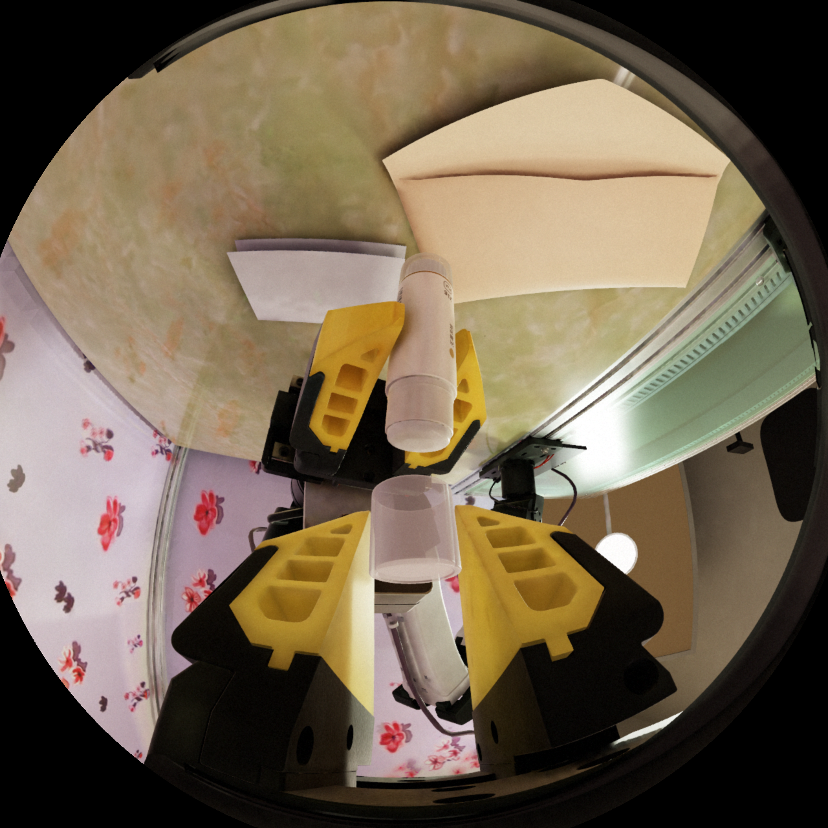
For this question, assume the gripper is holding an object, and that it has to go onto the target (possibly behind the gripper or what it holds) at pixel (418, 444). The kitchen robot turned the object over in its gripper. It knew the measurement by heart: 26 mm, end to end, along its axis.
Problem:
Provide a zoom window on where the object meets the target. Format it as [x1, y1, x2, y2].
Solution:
[320, 380, 520, 580]
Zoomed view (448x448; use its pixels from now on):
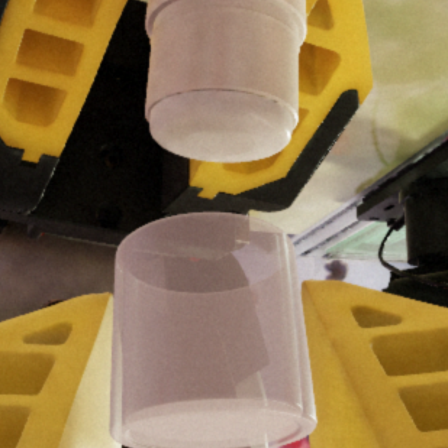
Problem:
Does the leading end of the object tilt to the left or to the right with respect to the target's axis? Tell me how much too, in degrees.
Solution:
Left, 4°
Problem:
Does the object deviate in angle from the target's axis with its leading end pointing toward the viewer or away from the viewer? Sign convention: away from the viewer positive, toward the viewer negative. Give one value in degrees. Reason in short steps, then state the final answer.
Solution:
If it were straight, the object would be seen about 78° from end-on
It's seen about 62° from end-on
Its rear end leans 78 - 62 = 16° toward the viewer, so its leading end points away from the viewer
Answer: 16
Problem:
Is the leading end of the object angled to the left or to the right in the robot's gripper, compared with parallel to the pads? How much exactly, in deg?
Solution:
0°
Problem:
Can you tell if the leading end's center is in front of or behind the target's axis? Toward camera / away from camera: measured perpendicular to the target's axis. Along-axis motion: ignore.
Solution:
Behind
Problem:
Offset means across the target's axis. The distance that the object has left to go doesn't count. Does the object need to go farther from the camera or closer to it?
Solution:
Closer to the camera, by 4.4 mm.
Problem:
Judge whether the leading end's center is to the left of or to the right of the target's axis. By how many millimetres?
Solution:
Left, 1.7 mm
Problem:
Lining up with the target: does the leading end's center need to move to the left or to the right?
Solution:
Right
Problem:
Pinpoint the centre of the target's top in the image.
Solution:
(221, 144)
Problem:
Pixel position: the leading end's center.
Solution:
(205, 257)
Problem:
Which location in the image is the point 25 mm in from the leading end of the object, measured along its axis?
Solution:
(213, 427)
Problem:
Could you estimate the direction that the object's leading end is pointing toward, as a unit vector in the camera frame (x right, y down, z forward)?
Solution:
[-0.04, -0.73, 0.69]
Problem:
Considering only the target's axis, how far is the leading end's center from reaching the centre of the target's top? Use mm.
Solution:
15.8 mm
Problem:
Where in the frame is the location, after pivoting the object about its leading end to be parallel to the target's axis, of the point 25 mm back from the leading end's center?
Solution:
(198, 432)
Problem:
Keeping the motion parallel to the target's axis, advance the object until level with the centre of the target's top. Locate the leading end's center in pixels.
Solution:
(209, 154)
